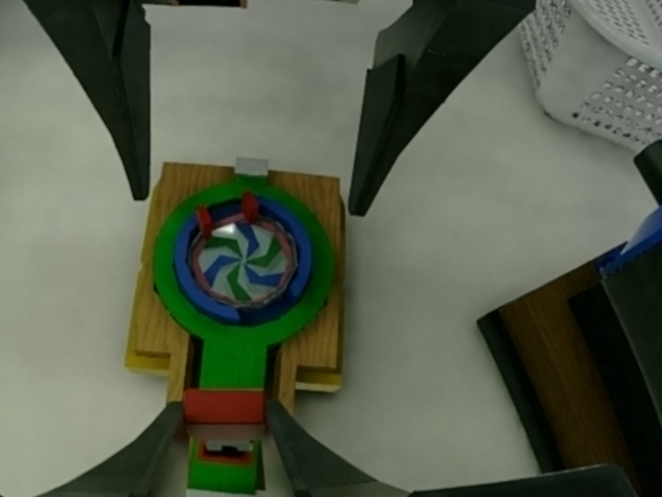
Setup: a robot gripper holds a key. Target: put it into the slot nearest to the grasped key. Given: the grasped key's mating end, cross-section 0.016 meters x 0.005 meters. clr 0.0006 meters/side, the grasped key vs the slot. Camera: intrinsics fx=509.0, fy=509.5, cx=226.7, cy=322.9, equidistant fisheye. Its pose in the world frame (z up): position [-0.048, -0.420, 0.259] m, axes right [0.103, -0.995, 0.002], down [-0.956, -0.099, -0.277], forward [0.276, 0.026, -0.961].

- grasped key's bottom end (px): x=229, y=445
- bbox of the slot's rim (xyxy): [204, 439, 247, 459]
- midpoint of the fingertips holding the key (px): x=225, y=395
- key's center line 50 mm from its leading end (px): x=224, y=408
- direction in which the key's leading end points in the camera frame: [0.03, 0.43, 0.90]
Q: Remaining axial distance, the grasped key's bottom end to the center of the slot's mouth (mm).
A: Unclear when looking along the axis: roughly 19 to 41 mm. A side view would settle it.
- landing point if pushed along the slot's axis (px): x=229, y=448
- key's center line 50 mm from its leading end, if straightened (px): x=231, y=438
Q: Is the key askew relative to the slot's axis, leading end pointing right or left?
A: right
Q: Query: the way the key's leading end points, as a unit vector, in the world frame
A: [-0.16, -0.05, -0.99]
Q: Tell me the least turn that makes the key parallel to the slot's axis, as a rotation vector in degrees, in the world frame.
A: [3, -9, 0]
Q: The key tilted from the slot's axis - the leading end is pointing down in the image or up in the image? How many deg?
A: down, 9°
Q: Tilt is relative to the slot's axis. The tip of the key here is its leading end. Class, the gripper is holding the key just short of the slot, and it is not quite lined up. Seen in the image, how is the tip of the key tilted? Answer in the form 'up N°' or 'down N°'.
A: down 9°
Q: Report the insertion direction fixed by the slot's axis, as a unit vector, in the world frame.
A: [0.00, 0.00, -1.00]
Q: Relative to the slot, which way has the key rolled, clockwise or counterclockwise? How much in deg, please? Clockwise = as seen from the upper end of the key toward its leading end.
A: counterclockwise, 5°
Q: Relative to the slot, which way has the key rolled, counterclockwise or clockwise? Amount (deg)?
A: counterclockwise, 5°
